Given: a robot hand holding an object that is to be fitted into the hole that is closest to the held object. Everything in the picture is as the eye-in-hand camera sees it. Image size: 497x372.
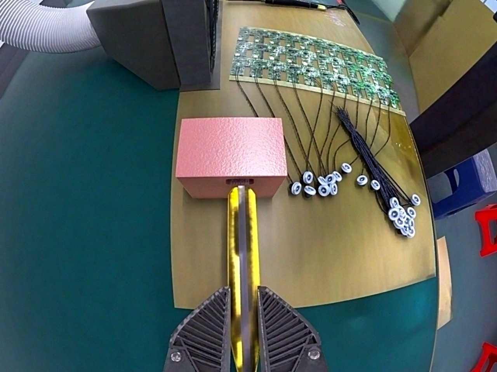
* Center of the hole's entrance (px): [240, 181]
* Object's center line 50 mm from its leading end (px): [243, 259]
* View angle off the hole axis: 72°
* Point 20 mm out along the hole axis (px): [240, 207]
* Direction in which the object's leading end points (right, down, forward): [-0.03, -0.85, 0.53]

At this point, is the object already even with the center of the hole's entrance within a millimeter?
No
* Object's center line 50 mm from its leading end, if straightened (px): [243, 261]
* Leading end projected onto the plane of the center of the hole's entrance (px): [241, 179]
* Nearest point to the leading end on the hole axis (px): [240, 192]

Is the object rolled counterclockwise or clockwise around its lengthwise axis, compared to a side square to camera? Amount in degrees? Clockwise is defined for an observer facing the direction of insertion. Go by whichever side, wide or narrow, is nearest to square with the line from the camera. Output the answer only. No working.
Counterclockwise, 1°

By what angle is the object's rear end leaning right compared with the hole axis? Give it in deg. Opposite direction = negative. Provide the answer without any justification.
0

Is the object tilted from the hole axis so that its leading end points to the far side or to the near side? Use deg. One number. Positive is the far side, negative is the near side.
15

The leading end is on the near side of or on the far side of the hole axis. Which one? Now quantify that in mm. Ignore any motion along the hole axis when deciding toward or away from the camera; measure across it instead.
Can't tell exactly from this view: probably between 13.0 mm to the near side and 3.0 mm to the near side. I'd look again from closer, or from another side.
